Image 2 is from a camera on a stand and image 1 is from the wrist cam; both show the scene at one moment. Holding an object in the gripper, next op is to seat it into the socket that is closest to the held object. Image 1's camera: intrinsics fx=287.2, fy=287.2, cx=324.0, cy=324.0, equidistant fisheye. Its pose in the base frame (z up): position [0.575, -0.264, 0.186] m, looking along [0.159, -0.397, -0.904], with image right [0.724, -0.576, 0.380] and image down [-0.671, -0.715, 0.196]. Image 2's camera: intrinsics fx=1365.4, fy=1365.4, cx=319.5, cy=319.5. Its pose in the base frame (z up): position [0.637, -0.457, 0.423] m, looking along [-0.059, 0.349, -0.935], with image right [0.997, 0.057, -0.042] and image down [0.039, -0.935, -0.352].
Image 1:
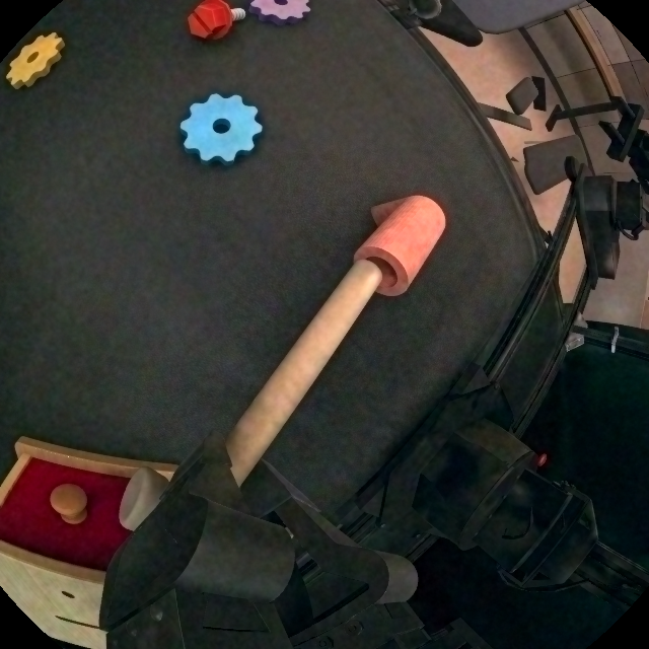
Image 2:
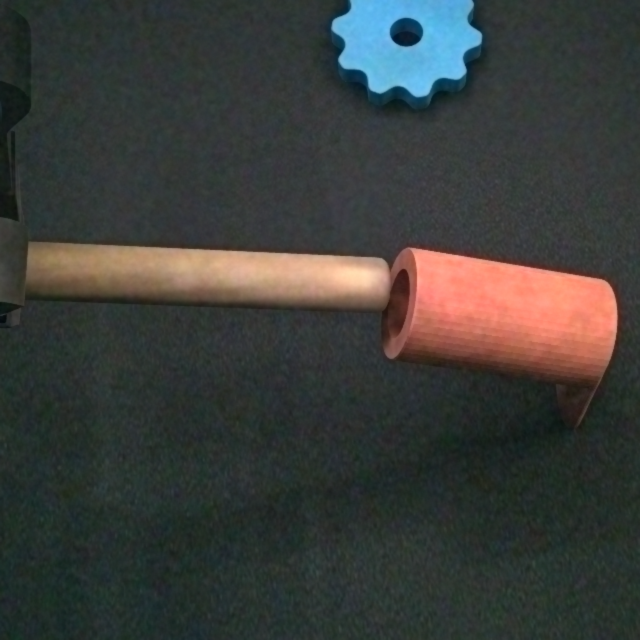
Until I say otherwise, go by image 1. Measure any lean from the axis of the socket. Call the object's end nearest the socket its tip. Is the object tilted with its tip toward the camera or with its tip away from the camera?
It's tilted 6° with its tip toward the camera.

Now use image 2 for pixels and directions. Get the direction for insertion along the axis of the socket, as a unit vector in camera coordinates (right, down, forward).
[0.96, 0.14, 0.23]

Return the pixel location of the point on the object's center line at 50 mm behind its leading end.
x=210, y=280

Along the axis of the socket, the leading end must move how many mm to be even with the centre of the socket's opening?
3.6 mm

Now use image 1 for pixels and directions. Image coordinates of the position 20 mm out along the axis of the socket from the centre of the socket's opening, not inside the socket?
x=360, y=298

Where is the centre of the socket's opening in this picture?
x=379, y=272

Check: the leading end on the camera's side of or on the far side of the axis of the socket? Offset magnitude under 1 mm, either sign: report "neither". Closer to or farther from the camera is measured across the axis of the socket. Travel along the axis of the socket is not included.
camera's side

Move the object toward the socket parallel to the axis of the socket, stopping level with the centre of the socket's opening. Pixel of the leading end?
x=373, y=264

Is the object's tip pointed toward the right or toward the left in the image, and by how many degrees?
Toward the left, 4°

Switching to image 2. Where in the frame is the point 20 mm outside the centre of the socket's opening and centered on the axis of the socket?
x=330, y=292

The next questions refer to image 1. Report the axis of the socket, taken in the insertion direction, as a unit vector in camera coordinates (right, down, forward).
[0.57, -0.70, 0.43]

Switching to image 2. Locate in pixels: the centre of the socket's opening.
x=398, y=303

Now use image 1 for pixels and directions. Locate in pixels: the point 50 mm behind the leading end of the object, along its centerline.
x=314, y=350

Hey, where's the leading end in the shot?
x=369, y=268

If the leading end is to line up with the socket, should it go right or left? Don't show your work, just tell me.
right

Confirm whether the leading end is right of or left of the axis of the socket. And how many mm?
left, 5.0 mm

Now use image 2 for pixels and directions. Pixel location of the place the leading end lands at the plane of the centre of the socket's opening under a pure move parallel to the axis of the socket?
x=398, y=287

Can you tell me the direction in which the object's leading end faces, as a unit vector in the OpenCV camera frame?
[0.98, 0.02, 0.22]

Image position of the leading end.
x=386, y=285

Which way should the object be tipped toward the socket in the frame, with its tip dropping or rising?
dropping

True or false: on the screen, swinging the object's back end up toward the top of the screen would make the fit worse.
False

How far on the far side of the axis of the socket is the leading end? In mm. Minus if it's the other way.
2.8

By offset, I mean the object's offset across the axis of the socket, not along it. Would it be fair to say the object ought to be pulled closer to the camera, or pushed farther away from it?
pulled
